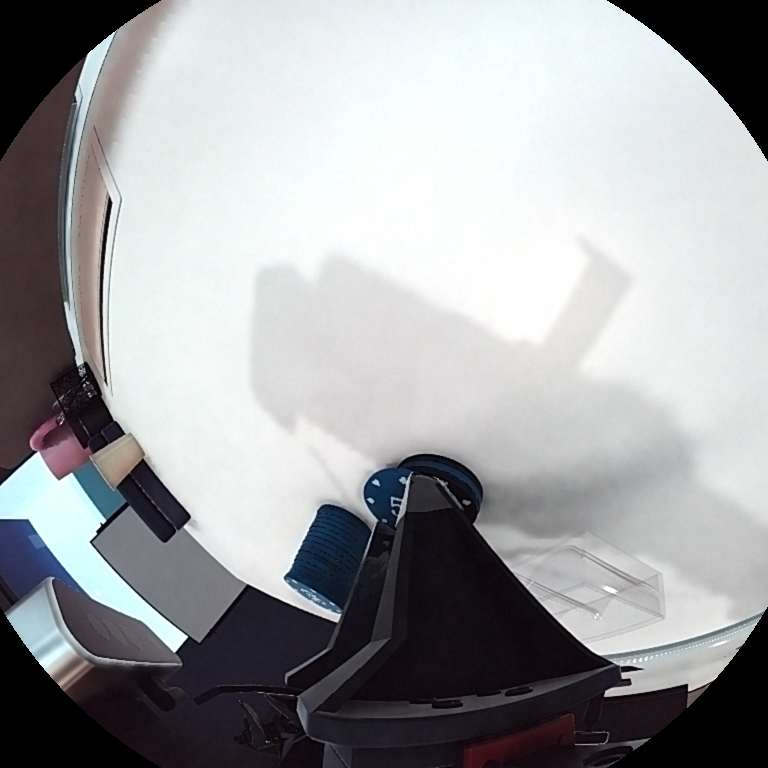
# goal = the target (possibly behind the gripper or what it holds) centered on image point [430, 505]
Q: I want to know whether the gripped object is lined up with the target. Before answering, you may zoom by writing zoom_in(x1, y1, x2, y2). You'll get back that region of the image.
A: zoom_in(330, 390, 540, 600)
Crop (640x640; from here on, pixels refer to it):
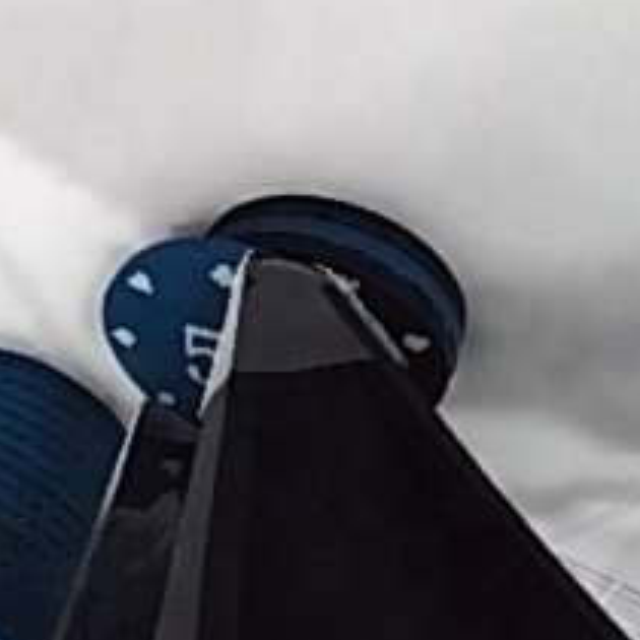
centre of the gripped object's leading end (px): [245, 349]
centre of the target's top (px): [305, 352]
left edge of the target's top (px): [171, 293]
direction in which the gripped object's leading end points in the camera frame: [0.43, -0.44, 0.79]
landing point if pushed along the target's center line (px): [256, 327]
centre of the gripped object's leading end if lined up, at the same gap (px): [294, 375]
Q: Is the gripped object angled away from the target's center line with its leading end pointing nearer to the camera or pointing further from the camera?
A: further
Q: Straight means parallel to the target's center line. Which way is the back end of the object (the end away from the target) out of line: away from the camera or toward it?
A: Toward it
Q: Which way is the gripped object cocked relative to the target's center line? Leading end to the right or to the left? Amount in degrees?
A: 1° right
